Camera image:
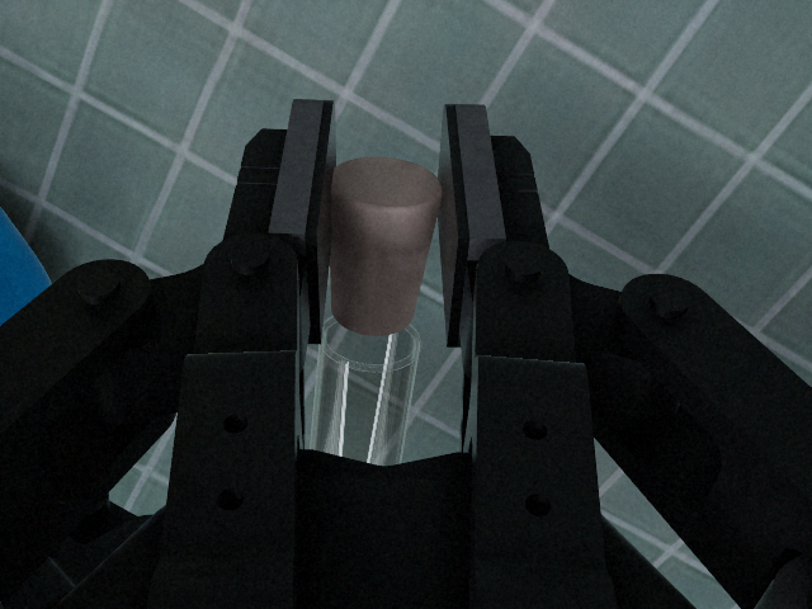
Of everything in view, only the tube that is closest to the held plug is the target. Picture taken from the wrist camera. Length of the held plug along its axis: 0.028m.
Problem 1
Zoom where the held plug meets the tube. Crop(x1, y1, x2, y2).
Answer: crop(230, 150, 520, 440)
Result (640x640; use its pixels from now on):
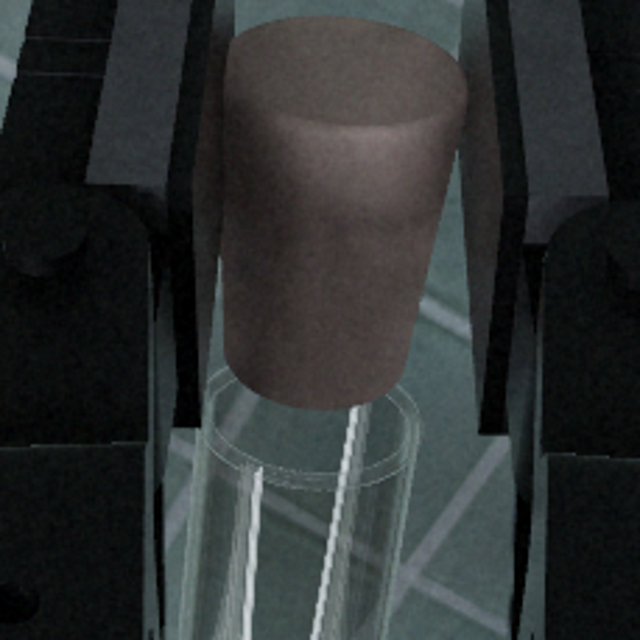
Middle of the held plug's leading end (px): (314,359)
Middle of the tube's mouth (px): (310,412)
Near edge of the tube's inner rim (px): (303,469)
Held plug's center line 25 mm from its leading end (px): (341,97)
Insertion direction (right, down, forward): [-0.12, 0.84, 0.52]
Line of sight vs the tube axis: 56 degrees
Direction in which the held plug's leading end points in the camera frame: [-0.11, 0.82, 0.57]
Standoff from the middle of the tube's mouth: 4 mm
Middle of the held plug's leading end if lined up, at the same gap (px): (315,370)
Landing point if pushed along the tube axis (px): (308,400)

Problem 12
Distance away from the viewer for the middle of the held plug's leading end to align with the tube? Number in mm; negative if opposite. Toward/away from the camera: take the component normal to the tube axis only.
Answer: -2

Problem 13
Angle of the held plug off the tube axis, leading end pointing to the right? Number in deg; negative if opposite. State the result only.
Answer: 1

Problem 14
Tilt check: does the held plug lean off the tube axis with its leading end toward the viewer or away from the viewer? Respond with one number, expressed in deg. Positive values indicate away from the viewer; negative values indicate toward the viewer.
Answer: 3

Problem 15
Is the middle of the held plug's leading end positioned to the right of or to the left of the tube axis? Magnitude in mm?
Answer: 0 mm
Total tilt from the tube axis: 3 degrees
